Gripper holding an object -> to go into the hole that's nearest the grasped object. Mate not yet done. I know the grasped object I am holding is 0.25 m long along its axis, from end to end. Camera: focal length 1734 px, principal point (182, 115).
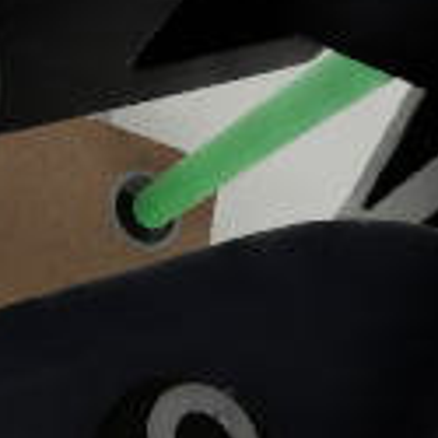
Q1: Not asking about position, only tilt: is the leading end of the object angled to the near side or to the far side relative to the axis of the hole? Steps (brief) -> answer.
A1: If it were straight, the object would be seen about 33° from end-on
It's seen about 18° from end-on
Its back end leans 33 - 18 = 15° to the near side, so its leading end points to the far side
Final answer: far side

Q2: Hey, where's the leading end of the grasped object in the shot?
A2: (152, 208)

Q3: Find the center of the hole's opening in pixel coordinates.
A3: (145, 209)

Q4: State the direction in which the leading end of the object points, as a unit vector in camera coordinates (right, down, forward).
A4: [-0.28, 0.22, 0.93]

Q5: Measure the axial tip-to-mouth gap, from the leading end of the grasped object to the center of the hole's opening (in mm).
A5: 2.5

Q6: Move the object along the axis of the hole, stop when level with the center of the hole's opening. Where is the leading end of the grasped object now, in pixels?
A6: (145, 211)
